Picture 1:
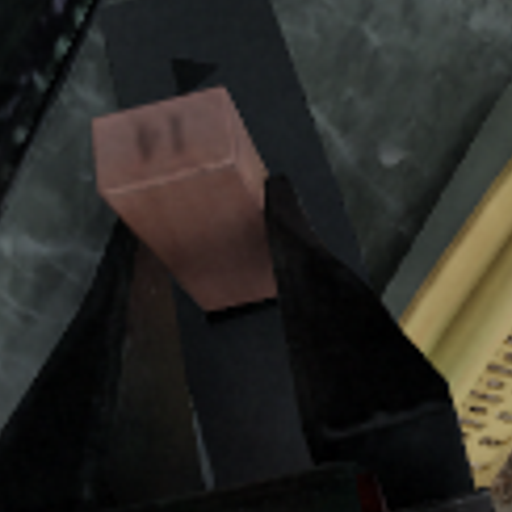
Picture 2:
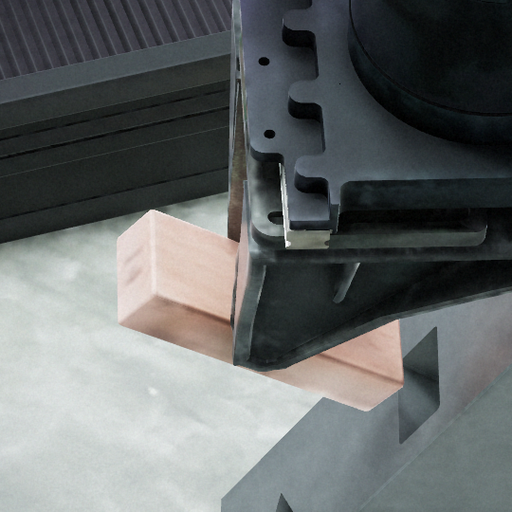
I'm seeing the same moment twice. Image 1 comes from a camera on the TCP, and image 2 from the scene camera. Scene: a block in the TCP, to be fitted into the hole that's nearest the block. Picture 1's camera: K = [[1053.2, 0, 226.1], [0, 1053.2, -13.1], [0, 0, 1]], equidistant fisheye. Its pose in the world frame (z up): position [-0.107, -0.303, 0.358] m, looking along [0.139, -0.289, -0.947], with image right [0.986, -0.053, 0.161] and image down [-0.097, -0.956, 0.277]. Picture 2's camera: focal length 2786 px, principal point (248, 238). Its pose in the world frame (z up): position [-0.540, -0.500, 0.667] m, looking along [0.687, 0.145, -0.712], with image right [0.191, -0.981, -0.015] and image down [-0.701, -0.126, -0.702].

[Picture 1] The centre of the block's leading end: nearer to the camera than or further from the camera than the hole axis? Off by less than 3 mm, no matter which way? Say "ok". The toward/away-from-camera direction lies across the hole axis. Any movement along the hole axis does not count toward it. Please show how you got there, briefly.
Picture 1: leading end at (250, 271), hole at (250, 279)
Picture 2: leading end at (383, 357), hole at (418, 385)
Let g be the gap along the axis, d the offset away from picture 1's camera, and s the offset to the right in picture 1
s ≈ 0.5 mm
In picture 1 it looks 1.8 mm out along the axis: 0.4 g + 0.92 d = 1.8
In picture 2 it looks 10.7 mm out along the axis: 0.9 g + 0.32 d + 0.3 s = 10.7
Solving: g = 13.0 mm, d = -3.7 mm
Final answer: nearer

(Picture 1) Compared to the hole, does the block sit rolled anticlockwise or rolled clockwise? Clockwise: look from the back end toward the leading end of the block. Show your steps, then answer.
Across its leading end, its midline runs from (199, 283) to (303, 259)
Matched to the hole, that would run from (200, 288) to (301, 254)
So it's rolled about 6° clockwise
Final answer: clockwise

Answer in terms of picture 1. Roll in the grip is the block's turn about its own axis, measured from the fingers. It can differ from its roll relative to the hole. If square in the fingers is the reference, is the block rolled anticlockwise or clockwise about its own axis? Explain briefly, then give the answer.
Across its leading end, its midline runs from (199, 283) to (303, 259)
Square in the fingers, that would run from (199, 284) to (302, 257)
So it's rolled about 2° clockwise
Final answer: clockwise

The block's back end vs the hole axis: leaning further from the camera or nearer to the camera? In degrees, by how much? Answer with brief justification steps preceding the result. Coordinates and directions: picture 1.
If it were straight, the block would be seen about 24° from end-on
It's seen about 21° from end-on
Its back end leans 24 - 21 = 3° nearer to the camera, so its leading end points further from the camera
Final answer: nearer, 3°

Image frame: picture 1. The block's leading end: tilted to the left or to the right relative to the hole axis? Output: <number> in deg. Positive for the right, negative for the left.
8

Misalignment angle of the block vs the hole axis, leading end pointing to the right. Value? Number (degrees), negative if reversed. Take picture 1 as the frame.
8

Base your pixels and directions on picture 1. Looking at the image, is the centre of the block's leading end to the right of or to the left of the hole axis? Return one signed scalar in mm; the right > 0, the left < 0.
0.5

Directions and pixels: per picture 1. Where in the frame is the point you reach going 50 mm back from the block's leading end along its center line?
(197, 193)

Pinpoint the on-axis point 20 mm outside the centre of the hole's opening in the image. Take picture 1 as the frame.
(242, 245)

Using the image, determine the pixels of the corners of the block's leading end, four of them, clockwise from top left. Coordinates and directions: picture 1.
(194, 253), (296, 229), (309, 289), (204, 313)

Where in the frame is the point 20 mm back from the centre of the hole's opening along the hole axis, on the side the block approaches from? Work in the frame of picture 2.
(352, 356)

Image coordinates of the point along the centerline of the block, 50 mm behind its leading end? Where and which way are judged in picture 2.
(221, 298)

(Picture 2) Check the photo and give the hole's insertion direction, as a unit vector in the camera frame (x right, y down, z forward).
[0.85, 0.38, 0.37]

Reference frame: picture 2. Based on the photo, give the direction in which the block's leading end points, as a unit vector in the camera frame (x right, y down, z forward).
[0.81, 0.31, 0.50]

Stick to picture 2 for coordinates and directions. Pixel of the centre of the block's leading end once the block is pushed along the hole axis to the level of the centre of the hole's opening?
(426, 376)

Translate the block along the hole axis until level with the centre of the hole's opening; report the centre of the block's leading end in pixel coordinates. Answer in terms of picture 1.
(255, 292)

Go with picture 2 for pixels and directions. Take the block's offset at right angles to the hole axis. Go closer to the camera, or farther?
Farther.

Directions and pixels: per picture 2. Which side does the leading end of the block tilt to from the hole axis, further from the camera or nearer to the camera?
further
